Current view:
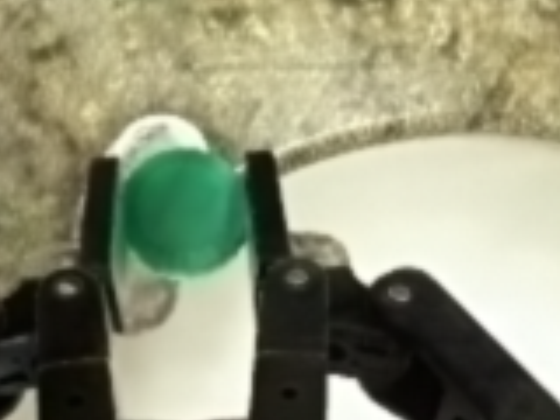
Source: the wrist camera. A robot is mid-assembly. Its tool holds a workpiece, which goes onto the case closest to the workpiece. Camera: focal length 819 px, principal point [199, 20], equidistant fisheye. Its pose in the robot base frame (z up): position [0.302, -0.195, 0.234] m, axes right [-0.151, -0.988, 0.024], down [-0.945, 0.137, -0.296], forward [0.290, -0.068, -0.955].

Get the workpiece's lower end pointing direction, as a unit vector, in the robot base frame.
[-0.14, 0.01, -0.99]

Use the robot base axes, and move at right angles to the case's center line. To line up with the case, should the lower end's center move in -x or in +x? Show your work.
Move right ≈ -6.2 mm, along [-0.15, -0.99, 0.00]
Move down in the image ≈ -15.3 mm, along [-0.99, 0.15, 0.00]
x: -6.2 × -0.15 + -15.3 × -0.99 = 16.1 mm
So: +x

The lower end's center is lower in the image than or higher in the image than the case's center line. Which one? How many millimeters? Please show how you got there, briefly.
Lower end at [184, 216], case at [161, 164]
Gap along the axis ≈ 19.8 mm
Pushed straight on, it lands at [183, 221]
Its miss has a component of 56.7 px down in the image
Scale that way ≈ 3.71 px/mm
Offset = 56.7 / 3.71 = 15.3 mm
So: 15.3 mm lower

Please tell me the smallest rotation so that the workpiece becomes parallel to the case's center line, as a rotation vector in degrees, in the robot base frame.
[-1, -8, 0]
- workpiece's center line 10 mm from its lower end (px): [184, 207]
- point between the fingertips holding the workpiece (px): [183, 183]
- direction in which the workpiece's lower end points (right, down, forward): [-0.01, 0.43, 0.90]
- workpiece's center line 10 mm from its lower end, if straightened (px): [184, 213]
